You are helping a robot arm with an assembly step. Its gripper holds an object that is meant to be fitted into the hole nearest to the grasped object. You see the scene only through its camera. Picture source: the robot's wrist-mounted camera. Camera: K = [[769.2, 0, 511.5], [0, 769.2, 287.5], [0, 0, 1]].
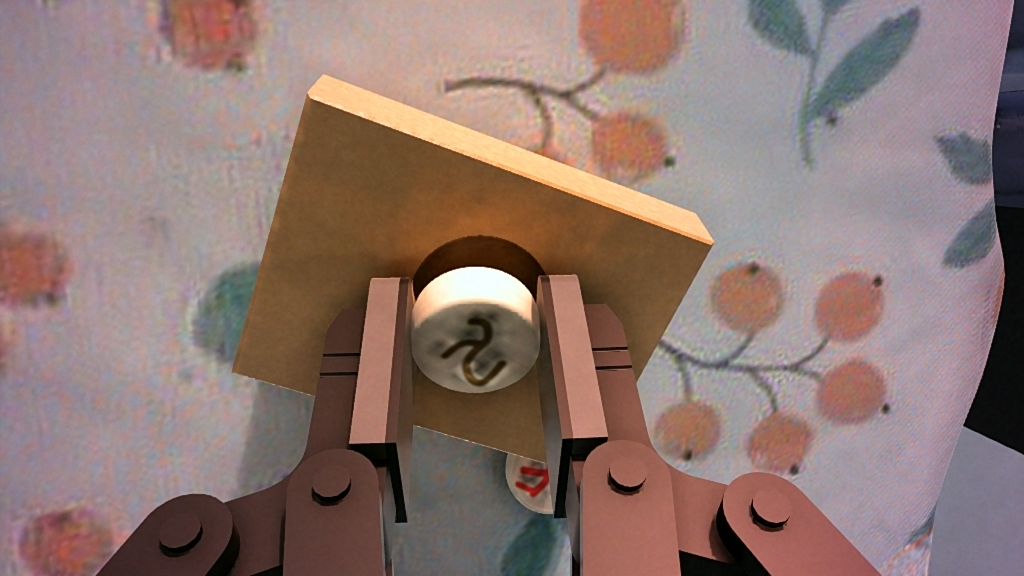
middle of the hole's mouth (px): (480,300)
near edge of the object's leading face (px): (476,263)
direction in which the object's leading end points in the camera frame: [-0.05, -0.61, 0.79]
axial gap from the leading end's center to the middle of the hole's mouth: 0.3 cm
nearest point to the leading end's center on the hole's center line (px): (480,306)
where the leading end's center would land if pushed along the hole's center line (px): (475,306)
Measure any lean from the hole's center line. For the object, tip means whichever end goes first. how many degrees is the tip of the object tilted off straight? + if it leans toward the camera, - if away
+10.3°
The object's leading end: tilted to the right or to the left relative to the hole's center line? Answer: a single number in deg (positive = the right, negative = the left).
-1.5
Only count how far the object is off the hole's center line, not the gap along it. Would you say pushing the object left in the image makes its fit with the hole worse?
Yes
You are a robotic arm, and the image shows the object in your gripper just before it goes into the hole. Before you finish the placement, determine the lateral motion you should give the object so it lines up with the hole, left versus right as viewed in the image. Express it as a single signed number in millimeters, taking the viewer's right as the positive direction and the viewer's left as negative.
+1 mm
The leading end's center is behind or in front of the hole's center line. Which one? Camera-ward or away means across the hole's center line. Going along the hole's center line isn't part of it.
behind
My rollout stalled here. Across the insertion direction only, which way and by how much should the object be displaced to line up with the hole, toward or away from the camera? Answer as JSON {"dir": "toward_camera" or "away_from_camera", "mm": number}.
{"dir": "toward_camera", "mm": 2}
